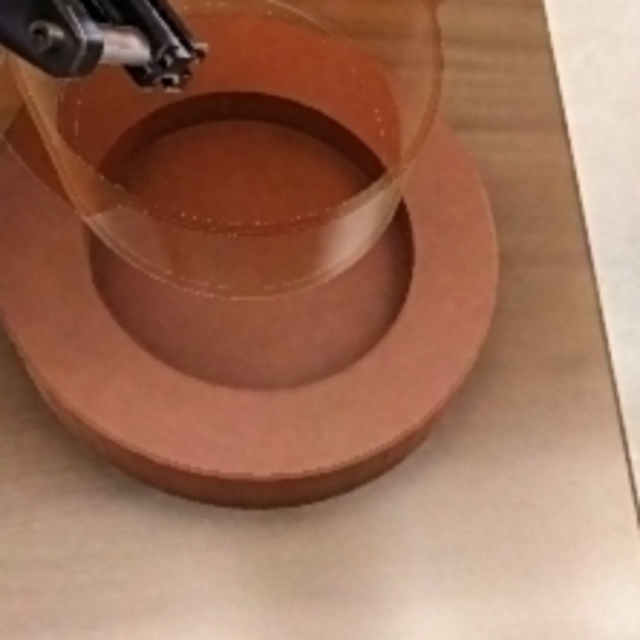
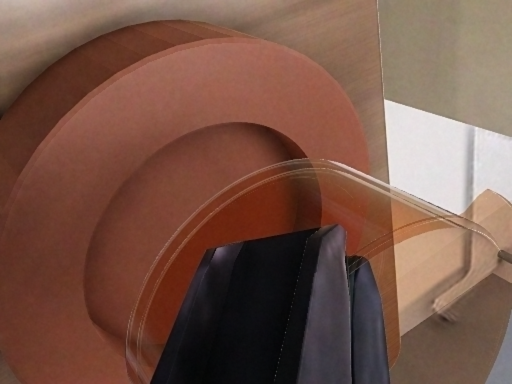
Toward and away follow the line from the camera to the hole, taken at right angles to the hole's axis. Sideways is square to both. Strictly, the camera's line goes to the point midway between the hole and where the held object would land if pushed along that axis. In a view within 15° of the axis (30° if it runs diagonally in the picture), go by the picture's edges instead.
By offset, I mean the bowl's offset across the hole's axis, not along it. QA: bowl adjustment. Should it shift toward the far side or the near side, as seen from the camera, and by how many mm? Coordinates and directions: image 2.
Far side, 7.7 mm
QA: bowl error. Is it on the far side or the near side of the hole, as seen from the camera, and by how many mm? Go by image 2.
Near side, 7.7 mm
